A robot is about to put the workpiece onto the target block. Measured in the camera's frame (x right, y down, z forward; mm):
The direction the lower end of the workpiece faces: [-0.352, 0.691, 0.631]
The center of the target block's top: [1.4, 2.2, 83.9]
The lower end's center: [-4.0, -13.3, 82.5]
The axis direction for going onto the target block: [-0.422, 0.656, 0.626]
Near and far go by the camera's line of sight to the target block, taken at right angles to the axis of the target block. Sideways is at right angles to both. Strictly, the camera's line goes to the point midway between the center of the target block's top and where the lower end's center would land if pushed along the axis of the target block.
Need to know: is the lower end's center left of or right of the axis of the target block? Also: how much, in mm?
12.6 mm left

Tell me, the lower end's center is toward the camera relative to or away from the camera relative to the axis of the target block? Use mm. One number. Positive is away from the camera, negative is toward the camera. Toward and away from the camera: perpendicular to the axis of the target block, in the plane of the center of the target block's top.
6.1

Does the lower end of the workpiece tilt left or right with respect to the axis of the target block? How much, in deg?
4° right
